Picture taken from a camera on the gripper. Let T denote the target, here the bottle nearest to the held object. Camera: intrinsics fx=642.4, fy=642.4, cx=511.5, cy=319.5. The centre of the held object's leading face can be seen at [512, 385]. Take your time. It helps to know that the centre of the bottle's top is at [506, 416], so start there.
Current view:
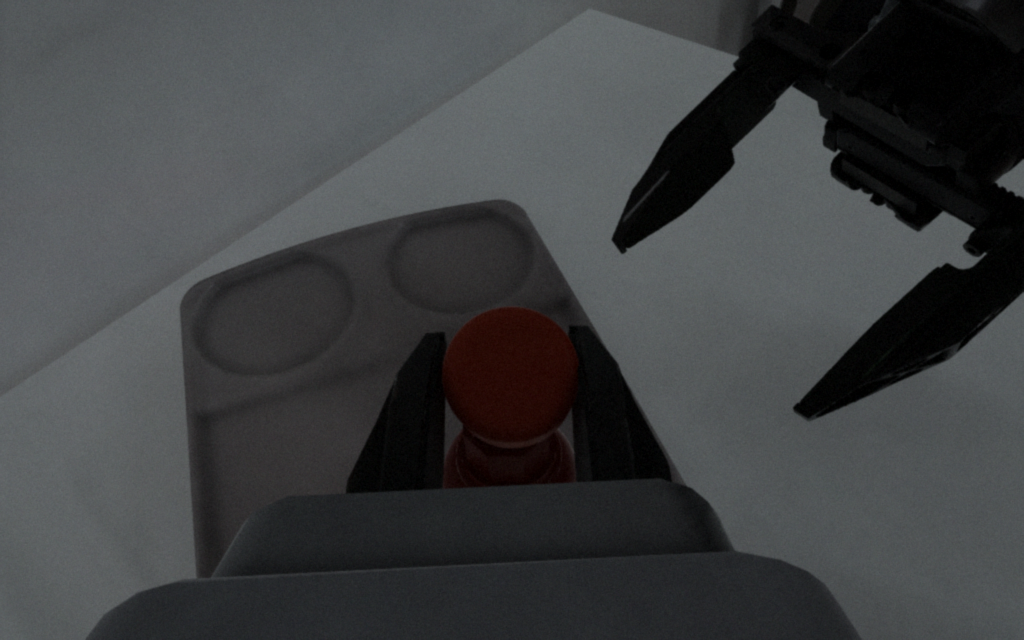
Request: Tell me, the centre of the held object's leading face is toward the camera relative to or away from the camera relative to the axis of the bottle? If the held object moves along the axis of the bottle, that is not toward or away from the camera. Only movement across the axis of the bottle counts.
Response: Toward

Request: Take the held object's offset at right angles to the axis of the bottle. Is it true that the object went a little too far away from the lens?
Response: No

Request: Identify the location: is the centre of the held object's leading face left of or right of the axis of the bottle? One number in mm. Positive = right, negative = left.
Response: +2.1

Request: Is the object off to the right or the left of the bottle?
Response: It's off to the right.

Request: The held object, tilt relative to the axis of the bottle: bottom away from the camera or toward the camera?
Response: Away

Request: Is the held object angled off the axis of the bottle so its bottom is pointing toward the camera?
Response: No
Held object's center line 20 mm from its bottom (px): [510, 370]
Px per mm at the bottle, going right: 3.7
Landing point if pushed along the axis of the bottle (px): [514, 425]
